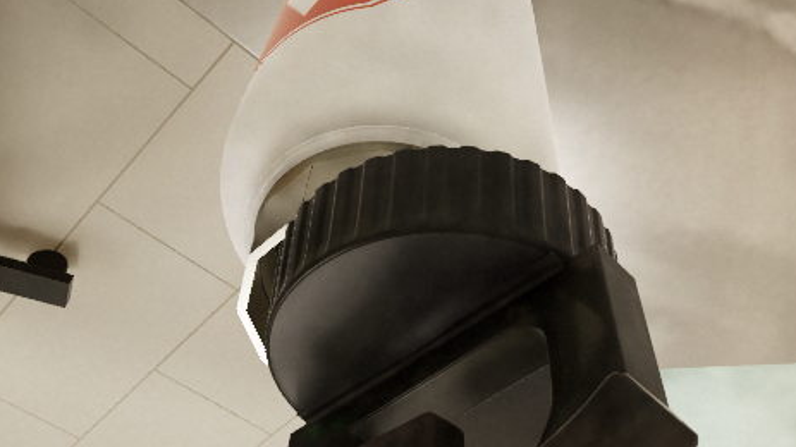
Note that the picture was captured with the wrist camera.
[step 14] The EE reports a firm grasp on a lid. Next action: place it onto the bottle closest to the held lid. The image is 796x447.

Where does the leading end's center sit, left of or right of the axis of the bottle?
Right
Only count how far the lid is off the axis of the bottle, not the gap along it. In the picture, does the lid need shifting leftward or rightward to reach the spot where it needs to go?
It needs shifting leftward.
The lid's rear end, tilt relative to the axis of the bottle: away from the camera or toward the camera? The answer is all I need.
Away
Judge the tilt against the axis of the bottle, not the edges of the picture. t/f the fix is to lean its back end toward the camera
true
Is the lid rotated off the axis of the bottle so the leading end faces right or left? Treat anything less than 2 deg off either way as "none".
none
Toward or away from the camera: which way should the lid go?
Away from the camera
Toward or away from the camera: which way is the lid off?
Toward the camera
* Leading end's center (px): (449,280)
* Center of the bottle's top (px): (378,315)
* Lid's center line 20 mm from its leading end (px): (448,355)
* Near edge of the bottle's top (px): (382,200)
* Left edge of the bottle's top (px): (236,306)
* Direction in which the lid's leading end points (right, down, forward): [-0.01, -0.65, 0.76]
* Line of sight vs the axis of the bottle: 43 deg
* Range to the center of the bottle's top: 19.1 cm
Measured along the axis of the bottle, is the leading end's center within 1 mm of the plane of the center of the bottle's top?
No
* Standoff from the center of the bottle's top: 0.0070 m
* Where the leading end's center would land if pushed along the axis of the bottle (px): (449,259)
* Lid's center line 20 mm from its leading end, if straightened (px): (447,350)
